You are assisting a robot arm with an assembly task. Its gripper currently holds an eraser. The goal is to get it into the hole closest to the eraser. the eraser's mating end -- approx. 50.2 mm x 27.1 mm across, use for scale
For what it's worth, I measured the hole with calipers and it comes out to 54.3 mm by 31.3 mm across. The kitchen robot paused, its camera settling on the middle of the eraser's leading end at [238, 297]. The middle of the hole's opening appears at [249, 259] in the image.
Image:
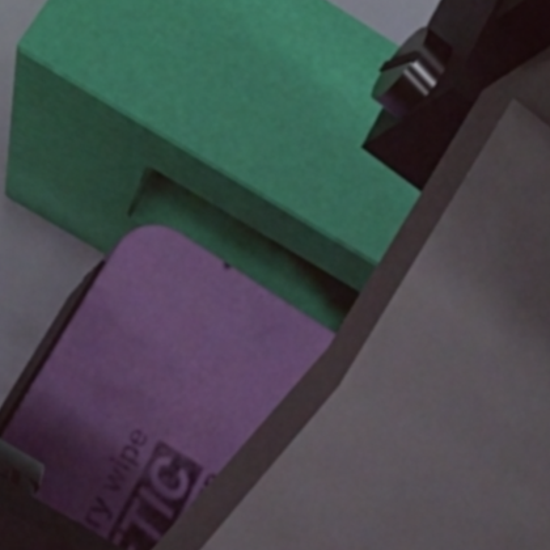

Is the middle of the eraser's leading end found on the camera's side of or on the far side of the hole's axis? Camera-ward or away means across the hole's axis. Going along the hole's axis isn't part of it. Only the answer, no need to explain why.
Camera's side
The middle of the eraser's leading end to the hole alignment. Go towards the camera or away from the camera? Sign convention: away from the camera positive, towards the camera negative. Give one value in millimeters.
23.0
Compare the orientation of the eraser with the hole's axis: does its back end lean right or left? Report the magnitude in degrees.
0°
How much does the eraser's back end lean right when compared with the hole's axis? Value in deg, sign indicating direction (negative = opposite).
0
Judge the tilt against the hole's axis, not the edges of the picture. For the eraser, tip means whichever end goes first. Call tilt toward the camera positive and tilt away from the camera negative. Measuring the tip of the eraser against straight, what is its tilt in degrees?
-3°
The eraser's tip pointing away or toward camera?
away
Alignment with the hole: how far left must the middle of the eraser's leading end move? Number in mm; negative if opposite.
1.6
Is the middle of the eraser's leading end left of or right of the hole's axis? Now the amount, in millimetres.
1.6 mm right
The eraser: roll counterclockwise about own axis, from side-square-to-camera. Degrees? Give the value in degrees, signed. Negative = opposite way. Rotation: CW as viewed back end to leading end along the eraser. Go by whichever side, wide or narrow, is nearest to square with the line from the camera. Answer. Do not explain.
-14
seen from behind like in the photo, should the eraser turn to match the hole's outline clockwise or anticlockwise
anticlockwise
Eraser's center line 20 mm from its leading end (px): [186, 394]
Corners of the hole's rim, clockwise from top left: [147, 164], [390, 310], [335, 339], [123, 214]
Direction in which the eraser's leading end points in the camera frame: [0.43, -0.82, 0.38]
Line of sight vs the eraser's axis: 68°
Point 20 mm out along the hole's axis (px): [204, 342]
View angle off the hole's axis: 69°
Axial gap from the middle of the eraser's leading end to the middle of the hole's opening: 16.0 mm
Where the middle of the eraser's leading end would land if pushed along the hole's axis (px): [277, 224]
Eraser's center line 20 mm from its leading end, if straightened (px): [185, 395]
